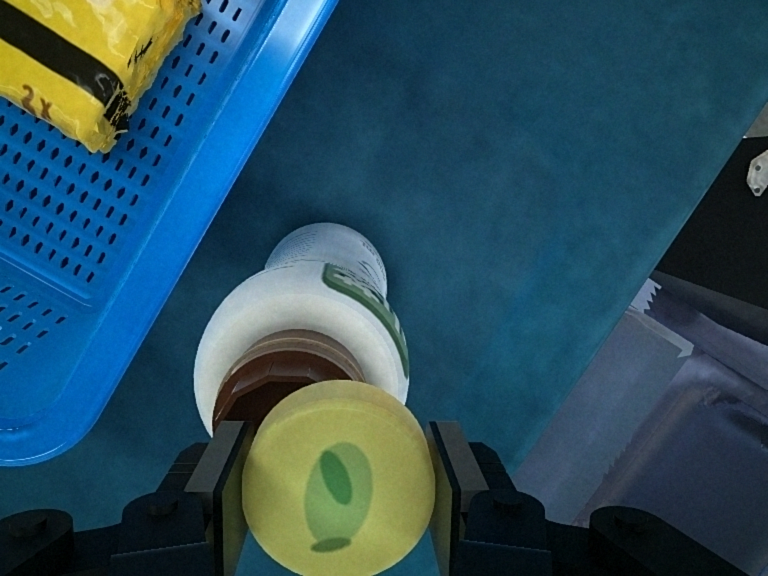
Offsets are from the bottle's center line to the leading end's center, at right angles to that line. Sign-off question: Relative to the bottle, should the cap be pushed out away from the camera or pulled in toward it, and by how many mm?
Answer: In toward the camera, 1 mm
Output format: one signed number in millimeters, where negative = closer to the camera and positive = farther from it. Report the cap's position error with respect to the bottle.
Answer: 1
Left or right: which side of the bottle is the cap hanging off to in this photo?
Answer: right
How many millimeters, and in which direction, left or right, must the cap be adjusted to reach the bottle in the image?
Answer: 13 mm, left
